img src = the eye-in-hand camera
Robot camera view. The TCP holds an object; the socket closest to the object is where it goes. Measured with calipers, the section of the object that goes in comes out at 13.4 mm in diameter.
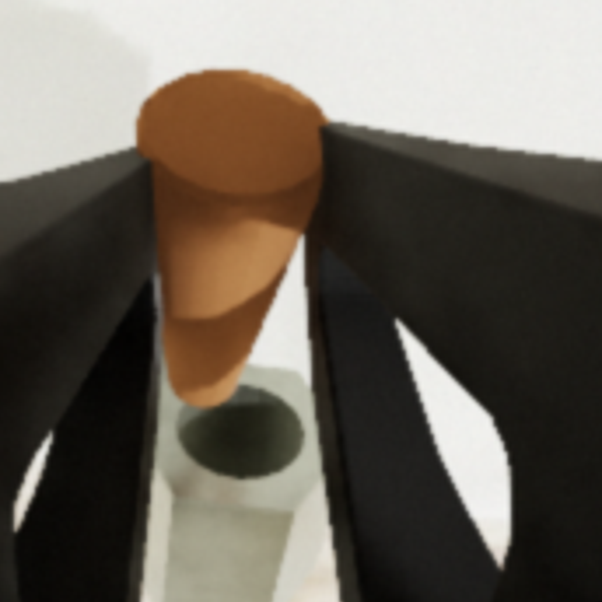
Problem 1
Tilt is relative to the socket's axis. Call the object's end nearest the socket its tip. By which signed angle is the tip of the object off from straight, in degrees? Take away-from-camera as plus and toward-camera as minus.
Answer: +11°
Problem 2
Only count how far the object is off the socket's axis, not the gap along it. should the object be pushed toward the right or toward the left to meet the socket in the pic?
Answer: toward the right
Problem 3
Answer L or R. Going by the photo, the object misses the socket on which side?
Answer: L
